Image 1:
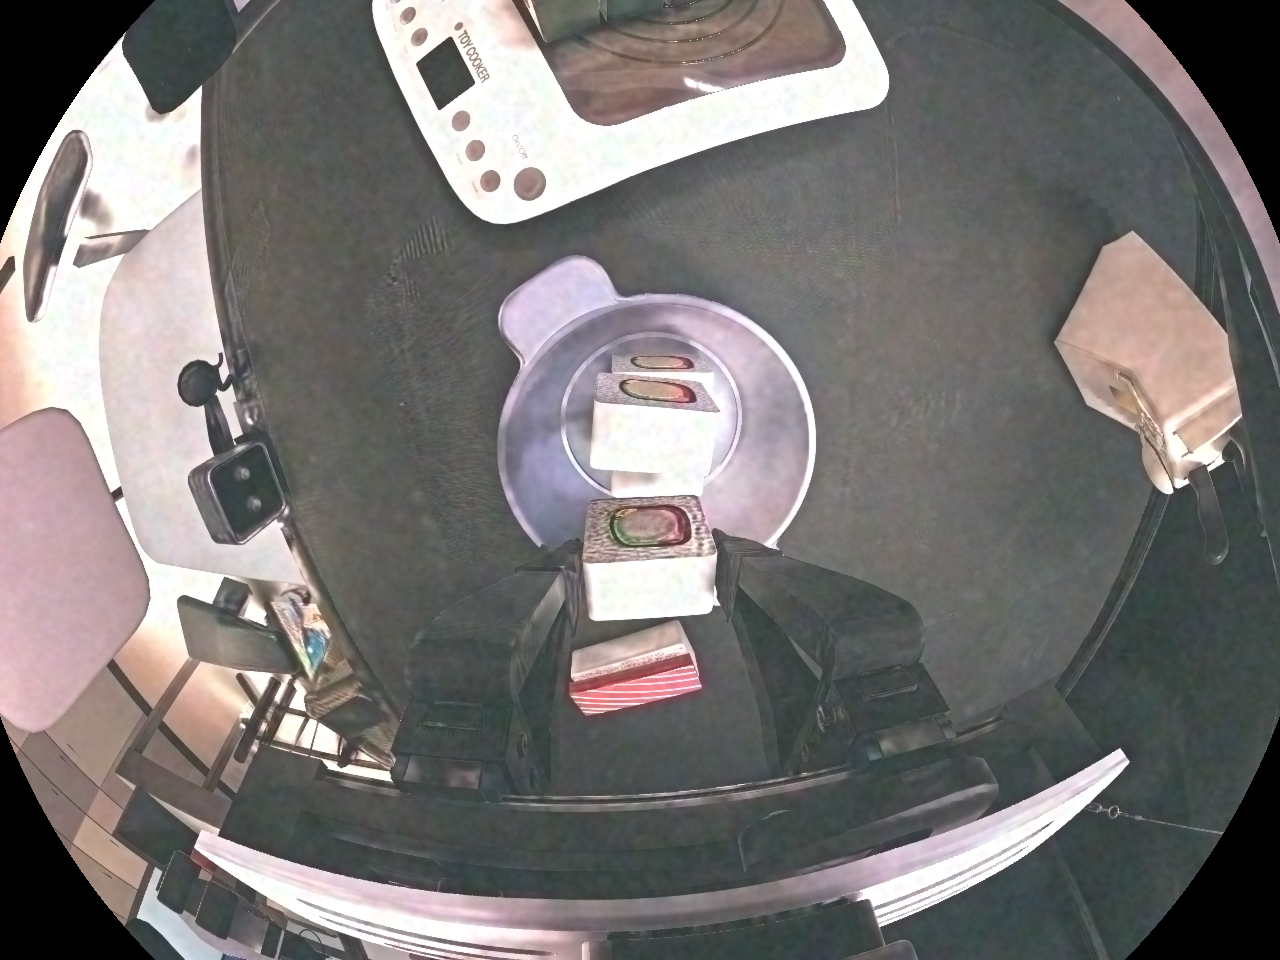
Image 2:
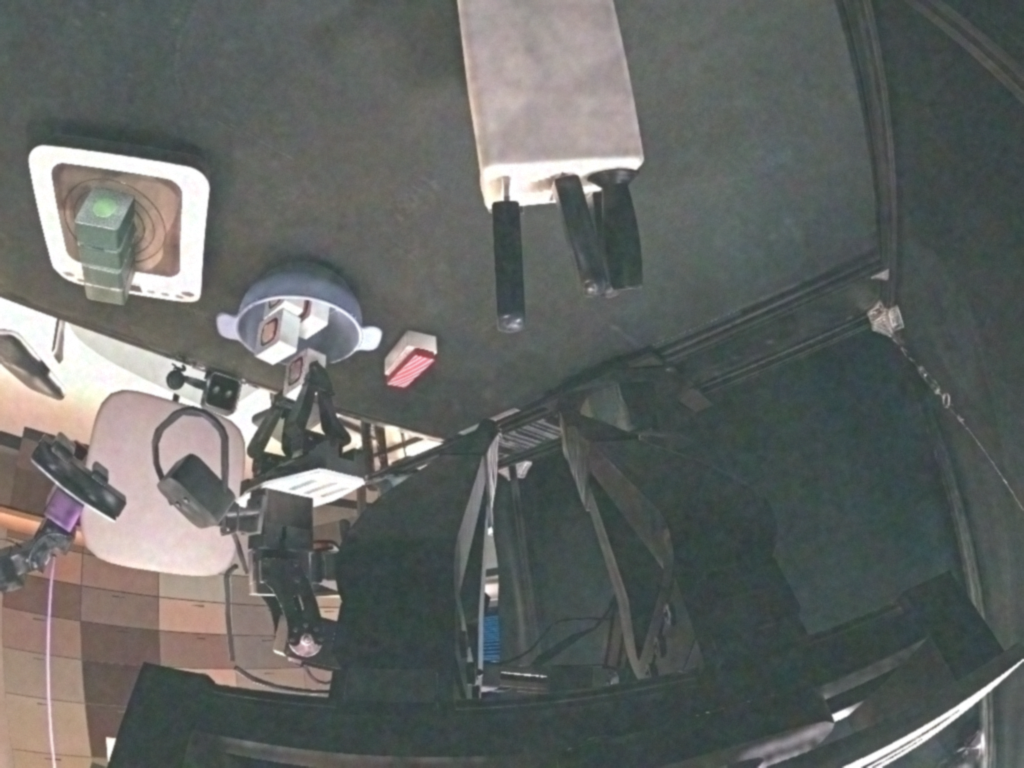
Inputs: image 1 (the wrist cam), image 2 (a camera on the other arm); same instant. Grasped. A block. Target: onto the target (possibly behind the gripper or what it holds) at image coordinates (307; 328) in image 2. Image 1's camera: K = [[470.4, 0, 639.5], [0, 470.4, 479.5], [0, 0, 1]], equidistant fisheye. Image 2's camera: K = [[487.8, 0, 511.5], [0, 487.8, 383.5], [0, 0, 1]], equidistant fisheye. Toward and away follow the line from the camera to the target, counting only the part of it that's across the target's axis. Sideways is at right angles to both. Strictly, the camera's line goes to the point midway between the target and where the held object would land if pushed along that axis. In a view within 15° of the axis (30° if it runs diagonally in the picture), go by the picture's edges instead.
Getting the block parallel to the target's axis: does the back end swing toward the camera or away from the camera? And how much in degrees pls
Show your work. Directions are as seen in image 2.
Leading end at (306, 357)
20 mm back along its center line: (304, 376)
If it were straight, that would be at (304, 376)
The difference has a component of 0.1 px toward the camera
At about 0.51 px/mm, that's 0.1 / 0.51 = 0.2 mm
Its back end leans asin(0.2 / 20) = 1° that way, so its leading end points away from the camera
=> away, 1°
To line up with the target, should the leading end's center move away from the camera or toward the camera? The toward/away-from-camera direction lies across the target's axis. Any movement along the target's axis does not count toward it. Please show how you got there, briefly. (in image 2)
Image 2: leading end at (306, 357), target at (307, 328)
Image 1: leading end at (644, 523), target at (658, 473)
Let g be the gap along the axis, d the offset away from image 2's camera, and s the offset to the right in image 2
s ≈ 1.7 mm
In image 2 it looks 26.7 mm out along the axis: 0.84 g + 0.54 d = 26.7
In image 1 it looks -8.7 mm across the axis (right is positive): -0.94 d + 0.33 s = -8.7
Solving: g = 25.5 mm, d = 9.9 mm
=> toward
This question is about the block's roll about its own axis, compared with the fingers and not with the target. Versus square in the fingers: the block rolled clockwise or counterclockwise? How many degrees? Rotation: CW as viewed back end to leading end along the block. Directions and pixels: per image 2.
counterclockwise, 1°
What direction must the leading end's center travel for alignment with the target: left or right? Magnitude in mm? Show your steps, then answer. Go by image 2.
Leading end at (306, 357), target at (307, 328)
Gap along the axis ≈ 25.4 mm
Pushed straight on, it lands at (308, 334)
Its miss has a component of 1.8 px right
Scale that way ≈ 1.03 px/mm
Offset = 1.8 / 1.03 = 1.7 mm
=> left, 1.7 mm
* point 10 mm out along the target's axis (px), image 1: (661, 485)
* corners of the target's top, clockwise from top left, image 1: (611, 449), (706, 447), (702, 496), (613, 498)
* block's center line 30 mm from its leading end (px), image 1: (650, 575)
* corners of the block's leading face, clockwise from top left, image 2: (287, 361), (307, 345), (326, 353), (305, 368)
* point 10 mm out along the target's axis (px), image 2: (306, 337)
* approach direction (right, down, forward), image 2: [-0.12, -0.89, 0.43]
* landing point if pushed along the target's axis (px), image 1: (639, 489)
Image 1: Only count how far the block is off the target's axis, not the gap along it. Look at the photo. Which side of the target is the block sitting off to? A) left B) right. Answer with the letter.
A
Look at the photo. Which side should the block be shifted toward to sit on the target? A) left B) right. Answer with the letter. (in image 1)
B
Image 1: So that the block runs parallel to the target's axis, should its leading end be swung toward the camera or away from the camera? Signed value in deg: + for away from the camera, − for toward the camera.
-1
